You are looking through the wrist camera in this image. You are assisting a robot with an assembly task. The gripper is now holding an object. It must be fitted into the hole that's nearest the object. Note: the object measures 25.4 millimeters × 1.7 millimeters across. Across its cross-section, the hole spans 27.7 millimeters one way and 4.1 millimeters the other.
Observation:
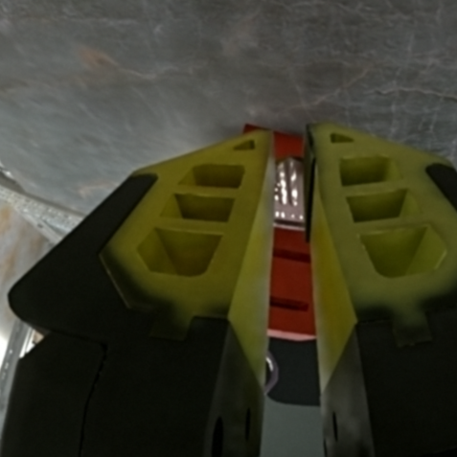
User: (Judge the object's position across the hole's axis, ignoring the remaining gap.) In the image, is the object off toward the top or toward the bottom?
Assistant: Top
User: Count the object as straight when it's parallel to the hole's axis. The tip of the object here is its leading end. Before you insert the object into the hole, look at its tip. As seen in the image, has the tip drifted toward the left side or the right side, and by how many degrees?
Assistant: The right side, 15 degrees
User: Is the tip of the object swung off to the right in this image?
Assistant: Yes.
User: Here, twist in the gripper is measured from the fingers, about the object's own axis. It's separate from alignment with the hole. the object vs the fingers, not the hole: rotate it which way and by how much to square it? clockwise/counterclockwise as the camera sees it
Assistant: counterclockwise, 10°
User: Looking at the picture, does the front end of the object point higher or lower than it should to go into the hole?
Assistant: lower
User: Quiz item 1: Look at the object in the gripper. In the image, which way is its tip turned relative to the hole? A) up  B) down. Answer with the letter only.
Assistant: B
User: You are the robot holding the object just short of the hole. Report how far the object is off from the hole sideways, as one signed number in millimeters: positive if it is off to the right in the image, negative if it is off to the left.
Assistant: -1.9 mm
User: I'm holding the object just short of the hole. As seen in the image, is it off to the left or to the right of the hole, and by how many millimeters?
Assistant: To the left, 1.9 mm
